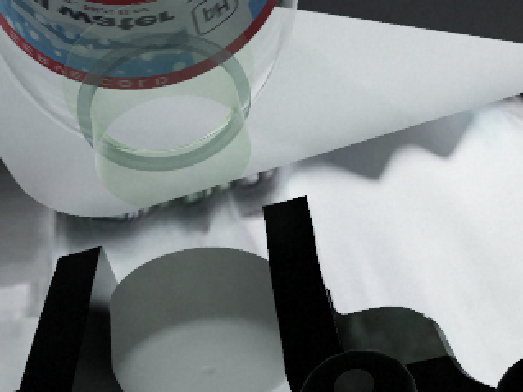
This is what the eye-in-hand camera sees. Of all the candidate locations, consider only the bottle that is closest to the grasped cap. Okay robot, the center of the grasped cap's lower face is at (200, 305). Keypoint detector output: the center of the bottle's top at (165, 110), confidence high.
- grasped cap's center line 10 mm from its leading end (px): (207, 363)
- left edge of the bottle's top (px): (78, 125)
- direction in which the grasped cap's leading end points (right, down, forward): [-0.13, -0.68, 0.73]
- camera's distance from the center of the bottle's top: 12.9 cm

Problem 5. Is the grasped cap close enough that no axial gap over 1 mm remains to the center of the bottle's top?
no
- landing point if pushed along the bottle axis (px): (177, 180)

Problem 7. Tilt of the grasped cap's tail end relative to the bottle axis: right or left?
left

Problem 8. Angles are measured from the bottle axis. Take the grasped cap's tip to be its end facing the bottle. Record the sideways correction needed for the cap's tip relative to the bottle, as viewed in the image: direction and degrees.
Left, 3°

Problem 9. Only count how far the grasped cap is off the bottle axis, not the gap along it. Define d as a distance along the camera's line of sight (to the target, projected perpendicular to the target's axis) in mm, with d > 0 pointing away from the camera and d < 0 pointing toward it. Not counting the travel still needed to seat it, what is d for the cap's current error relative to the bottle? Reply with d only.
17

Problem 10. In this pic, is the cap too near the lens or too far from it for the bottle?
Too far

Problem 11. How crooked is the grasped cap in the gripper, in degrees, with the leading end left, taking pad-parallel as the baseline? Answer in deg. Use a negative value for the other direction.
0

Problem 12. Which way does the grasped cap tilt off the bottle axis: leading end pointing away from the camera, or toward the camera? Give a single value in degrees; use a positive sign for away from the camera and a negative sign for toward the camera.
0
